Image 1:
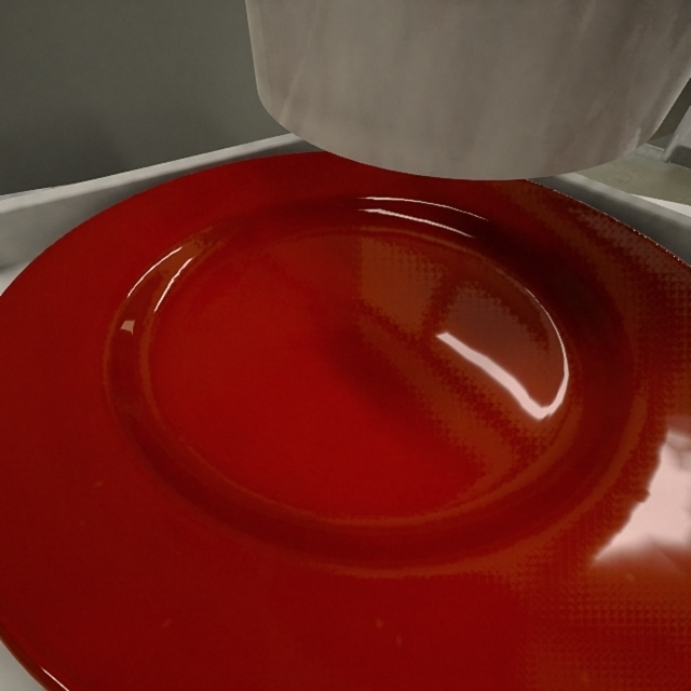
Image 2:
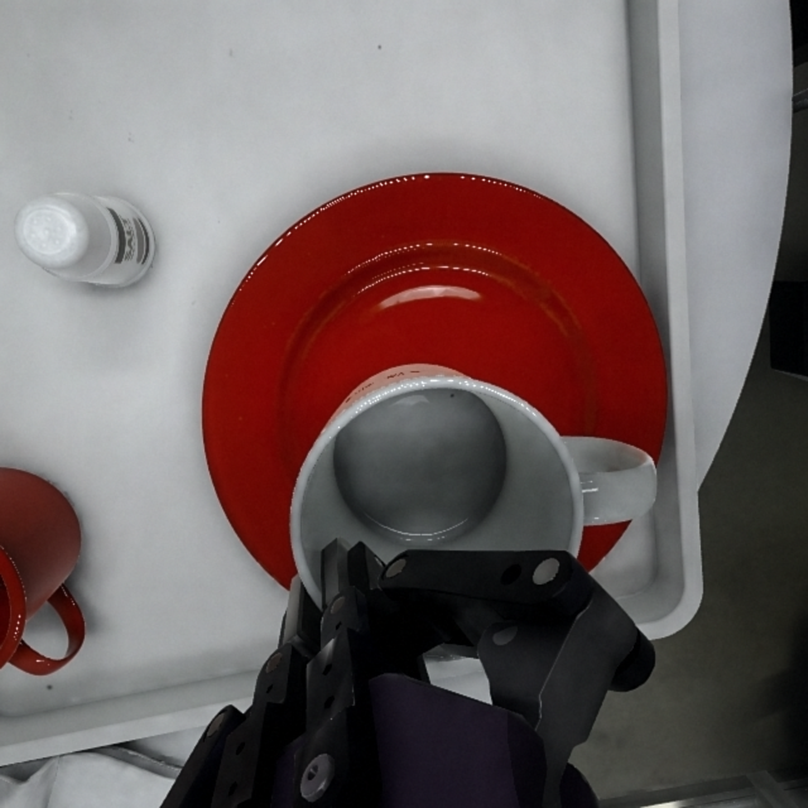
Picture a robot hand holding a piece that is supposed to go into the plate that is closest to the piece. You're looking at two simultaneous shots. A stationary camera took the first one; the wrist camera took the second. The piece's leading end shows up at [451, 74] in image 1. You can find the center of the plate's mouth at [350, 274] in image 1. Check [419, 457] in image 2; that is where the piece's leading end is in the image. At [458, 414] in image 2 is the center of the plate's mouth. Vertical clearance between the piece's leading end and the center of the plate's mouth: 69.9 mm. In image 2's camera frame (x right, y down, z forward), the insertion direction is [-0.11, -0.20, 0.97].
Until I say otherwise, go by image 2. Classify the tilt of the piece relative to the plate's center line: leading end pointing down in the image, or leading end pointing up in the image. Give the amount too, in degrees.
5° down

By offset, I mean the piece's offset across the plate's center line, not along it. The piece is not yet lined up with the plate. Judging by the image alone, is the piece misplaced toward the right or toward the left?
Toward the left

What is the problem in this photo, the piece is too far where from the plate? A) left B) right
A

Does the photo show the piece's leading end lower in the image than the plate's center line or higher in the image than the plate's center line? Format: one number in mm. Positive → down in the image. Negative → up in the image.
3

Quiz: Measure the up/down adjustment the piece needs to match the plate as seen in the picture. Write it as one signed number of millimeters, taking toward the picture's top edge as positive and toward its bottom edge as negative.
+3 mm

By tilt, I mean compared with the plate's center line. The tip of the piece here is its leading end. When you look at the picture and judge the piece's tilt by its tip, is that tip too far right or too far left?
The tip is too far right.

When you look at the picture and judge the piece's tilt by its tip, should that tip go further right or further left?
The tip should go further left.
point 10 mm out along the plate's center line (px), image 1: [351, 251]
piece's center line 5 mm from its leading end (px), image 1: [456, 45]
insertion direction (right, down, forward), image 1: [-0.03, 0.69, 0.72]
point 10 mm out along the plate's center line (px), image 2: [462, 418]
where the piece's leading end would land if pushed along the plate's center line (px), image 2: [402, 421]
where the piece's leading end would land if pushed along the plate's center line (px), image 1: [404, 320]

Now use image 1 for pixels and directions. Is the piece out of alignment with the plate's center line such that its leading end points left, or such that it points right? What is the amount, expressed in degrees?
1° right

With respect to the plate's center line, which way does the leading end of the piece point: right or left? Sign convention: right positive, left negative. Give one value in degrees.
1

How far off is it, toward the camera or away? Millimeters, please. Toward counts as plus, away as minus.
+23 mm

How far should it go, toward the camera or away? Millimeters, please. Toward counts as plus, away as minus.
-23 mm
